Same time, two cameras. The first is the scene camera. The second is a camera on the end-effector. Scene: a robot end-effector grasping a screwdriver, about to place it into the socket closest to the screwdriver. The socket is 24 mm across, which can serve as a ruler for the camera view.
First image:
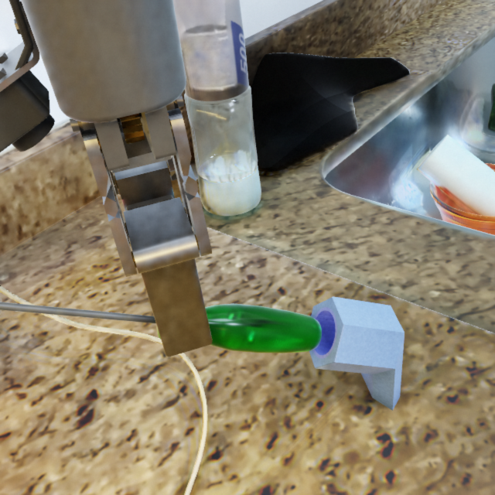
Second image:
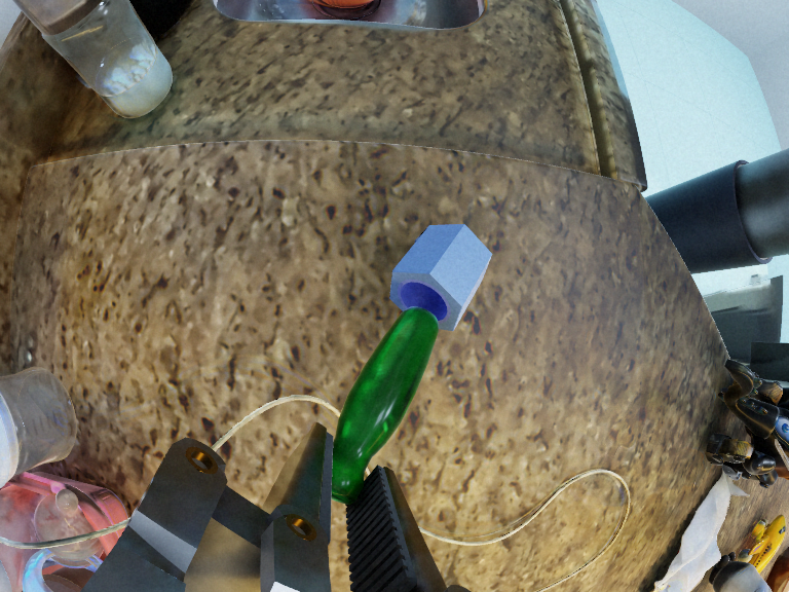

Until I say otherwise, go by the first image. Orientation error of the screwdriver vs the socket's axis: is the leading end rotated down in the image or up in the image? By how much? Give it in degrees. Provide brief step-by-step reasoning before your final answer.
Leading end at [315, 334]
50 mm back along its center line: [231, 326]
If it were straight, that would be at [228, 323]
The difference has a component of 2.7 px down in the image
At about 2.04 px/mm, that's 2.7 / 2.04 = 1.3 mm
Its rear end leans asin(1.3 / 50) = 1° that way, so its leading end points up in the image
Answer: Up, 1 degree
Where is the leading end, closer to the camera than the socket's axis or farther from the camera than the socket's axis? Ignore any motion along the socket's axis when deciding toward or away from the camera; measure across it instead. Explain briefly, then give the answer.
The first image: leading end at [315, 334], socket at [323, 332]
The second image: leading end at [423, 316], socket at [423, 302]
Let g be the gap along the axis, d the offset away from the first image's camera, and s the offset downward in the first image
s ≈ 1.5 mm
In the first image it looks 4.0 mm out along the axis: 0.86 g + 0.5 d = 4.0
In the second image it looks 3.3 mm across the axis (right is positive): -0.89 d + 0.46 s = 3.3
Solving: g = 6.4 mm, d = -2.9 mm
Answer: Closer
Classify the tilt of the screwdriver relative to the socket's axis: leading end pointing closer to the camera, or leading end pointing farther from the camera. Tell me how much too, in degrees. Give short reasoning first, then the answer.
If it were straight, the screwdriver would be seen about 61° from end-on
It's seen about 55° from end-on
Its rear end leans 61 - 55 = 6° closer to the camera, so its leading end points farther from the camera
Answer: Farther, 6 degrees
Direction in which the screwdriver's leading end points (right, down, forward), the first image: [0.88, 0.14, 0.46]
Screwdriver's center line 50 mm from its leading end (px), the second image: [372, 411]
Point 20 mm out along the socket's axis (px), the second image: [401, 333]
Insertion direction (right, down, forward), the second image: [0.50, -0.66, 0.55]
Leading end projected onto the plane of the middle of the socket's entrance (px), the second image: [429, 306]
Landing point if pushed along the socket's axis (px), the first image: [325, 335]
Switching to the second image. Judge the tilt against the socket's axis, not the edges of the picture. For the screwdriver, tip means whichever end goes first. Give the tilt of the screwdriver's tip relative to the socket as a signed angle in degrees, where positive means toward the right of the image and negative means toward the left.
-5°
